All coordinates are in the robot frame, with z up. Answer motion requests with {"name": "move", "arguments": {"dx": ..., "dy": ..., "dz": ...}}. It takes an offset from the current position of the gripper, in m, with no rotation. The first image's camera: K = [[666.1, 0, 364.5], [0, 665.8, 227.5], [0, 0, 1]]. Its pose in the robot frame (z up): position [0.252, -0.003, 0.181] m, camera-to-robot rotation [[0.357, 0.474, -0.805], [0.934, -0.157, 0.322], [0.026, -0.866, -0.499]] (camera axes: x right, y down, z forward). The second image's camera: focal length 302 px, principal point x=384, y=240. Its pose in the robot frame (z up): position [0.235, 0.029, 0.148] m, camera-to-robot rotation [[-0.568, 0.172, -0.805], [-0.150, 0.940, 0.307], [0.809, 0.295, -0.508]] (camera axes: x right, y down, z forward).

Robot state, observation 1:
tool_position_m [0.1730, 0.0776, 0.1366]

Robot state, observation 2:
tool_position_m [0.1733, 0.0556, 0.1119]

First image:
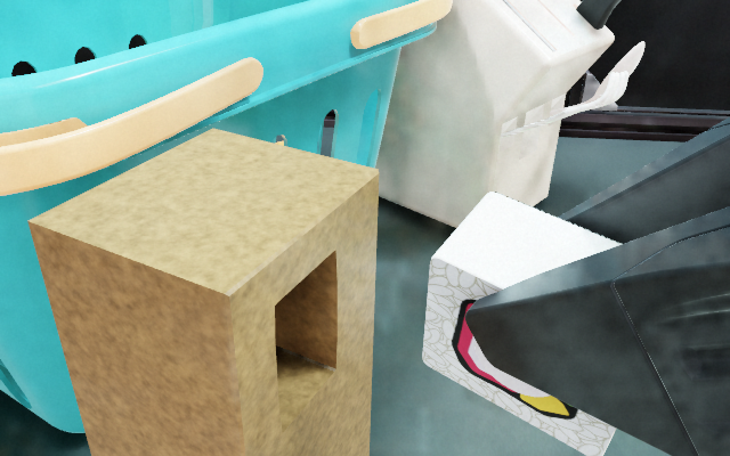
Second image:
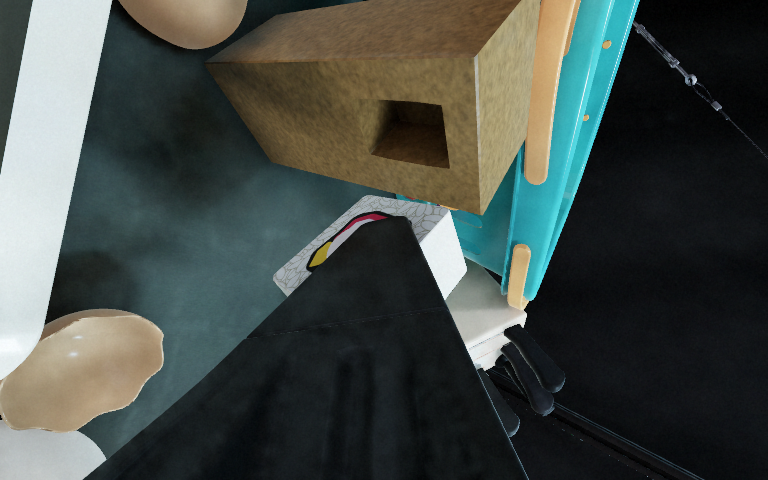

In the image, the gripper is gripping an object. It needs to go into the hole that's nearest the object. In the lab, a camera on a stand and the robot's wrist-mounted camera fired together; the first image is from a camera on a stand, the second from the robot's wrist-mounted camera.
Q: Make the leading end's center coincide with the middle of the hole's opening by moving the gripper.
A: {"name": "move", "arguments": {"dx": -0.0116, "dy": -0.0249, "dz": -0.0175}}
